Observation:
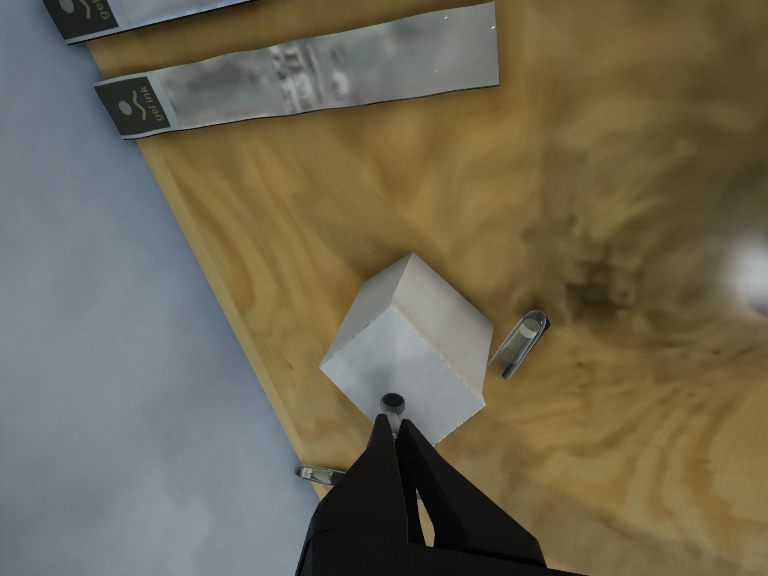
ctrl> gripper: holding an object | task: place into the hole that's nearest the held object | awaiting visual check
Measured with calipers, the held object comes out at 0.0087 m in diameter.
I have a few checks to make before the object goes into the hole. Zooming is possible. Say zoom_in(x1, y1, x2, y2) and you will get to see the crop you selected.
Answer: zoom_in(340, 370, 440, 470)
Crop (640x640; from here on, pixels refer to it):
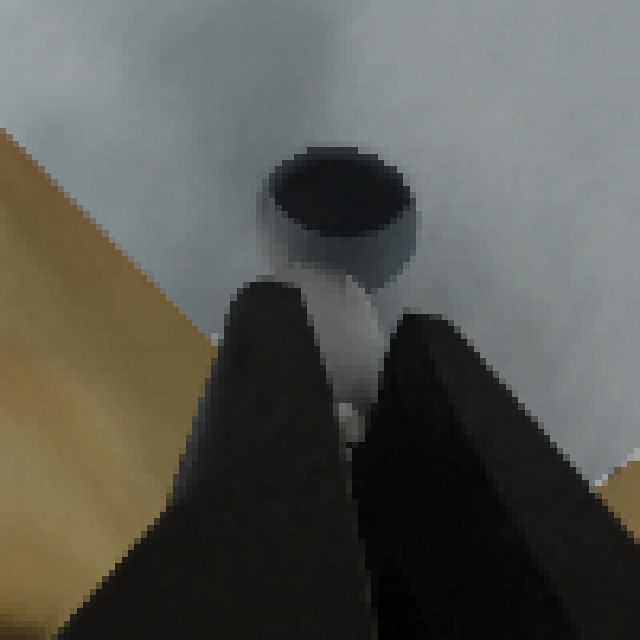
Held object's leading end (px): (304, 330)
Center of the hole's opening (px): (336, 223)
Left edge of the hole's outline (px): (253, 213)
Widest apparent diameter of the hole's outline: 167 px
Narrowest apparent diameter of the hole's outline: 153 px
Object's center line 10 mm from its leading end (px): (329, 393)
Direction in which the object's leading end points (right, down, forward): [-0.14, -0.08, 0.99]
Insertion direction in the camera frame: [0.06, -0.20, 0.98]
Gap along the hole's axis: 5.4 mm
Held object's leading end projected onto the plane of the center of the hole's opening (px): (309, 289)
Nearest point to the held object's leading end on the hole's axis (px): (332, 262)
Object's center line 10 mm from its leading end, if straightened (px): (295, 413)
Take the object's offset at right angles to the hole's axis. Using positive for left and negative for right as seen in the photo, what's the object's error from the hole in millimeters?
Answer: +1.2 mm
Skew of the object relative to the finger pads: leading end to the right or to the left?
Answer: Left
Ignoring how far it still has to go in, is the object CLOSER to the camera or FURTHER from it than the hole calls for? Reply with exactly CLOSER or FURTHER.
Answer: FURTHER
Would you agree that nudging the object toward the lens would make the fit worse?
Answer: No
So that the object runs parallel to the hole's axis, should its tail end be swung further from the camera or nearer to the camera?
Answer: Further
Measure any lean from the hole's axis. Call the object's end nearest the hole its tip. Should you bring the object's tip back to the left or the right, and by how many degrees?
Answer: The right, 11°
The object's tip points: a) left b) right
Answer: a
